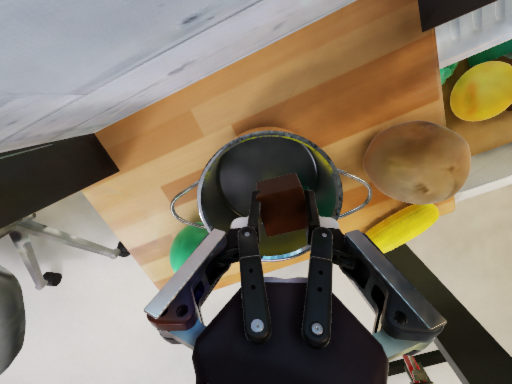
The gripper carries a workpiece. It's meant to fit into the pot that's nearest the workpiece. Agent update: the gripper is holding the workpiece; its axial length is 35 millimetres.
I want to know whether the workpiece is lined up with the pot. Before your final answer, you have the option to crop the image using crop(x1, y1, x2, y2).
crop(130, 40, 380, 290)
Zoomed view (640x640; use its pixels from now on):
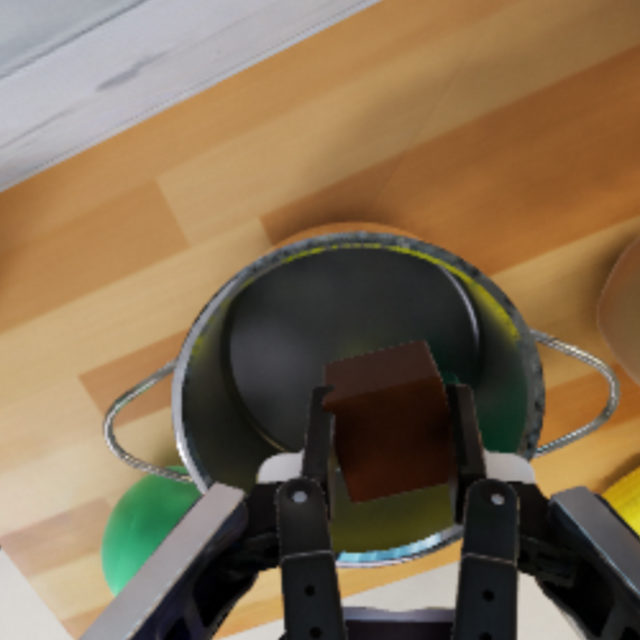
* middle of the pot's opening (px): [356, 420]
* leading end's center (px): [384, 396]
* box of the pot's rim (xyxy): [182, 244, 534, 561]
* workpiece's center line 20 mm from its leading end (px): [389, 422]
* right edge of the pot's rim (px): [534, 398]
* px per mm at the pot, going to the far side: 2.6
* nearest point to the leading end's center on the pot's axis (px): [357, 421]
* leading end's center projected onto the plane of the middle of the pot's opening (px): [384, 395]
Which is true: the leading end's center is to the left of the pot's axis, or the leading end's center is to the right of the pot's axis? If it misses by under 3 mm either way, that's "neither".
right
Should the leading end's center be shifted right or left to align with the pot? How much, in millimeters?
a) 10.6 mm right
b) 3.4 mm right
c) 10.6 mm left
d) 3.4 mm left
c
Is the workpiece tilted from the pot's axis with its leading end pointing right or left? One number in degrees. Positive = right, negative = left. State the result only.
0
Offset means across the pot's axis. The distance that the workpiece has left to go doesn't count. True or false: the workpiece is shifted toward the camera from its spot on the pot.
True
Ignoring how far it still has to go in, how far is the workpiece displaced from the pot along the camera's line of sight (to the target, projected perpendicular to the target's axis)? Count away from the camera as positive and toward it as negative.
-8.4 mm
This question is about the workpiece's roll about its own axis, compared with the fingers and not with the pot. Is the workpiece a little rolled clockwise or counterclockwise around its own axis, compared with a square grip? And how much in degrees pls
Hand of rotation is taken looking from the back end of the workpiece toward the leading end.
13° counterclockwise
